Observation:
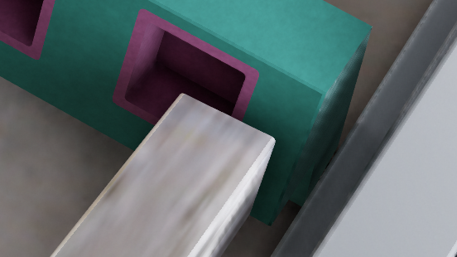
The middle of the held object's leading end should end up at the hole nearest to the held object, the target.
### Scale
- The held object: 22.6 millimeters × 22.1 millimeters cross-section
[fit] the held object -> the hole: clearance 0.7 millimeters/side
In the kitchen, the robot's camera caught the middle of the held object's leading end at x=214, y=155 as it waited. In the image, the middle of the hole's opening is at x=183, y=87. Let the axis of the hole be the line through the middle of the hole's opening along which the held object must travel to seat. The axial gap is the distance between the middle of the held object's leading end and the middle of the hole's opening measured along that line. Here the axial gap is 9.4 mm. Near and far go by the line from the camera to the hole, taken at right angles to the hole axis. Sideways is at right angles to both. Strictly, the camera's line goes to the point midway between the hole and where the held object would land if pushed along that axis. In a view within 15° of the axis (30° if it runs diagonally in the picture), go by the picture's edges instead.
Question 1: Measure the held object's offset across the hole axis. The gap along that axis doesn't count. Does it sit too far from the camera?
Yes.
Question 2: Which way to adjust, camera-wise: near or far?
Near.
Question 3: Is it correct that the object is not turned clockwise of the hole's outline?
Yes
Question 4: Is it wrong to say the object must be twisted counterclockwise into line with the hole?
Yes
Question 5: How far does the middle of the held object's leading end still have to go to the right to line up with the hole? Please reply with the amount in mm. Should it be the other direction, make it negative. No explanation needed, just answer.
-13.8
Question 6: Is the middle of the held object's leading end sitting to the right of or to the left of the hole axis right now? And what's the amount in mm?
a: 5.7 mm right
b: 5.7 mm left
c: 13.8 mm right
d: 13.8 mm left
c
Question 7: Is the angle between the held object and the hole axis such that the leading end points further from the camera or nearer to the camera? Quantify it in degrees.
further, 5°
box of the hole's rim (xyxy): [123, 21, 246, 151]
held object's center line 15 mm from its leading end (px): x=185, y=195
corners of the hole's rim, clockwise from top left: x=148, y=21, x=246, y=74, x=218, y=151, x=123, y=99
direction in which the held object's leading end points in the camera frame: [0.40, -0.48, 0.78]
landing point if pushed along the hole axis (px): x=234, y=128
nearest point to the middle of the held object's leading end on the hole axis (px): x=163, y=112
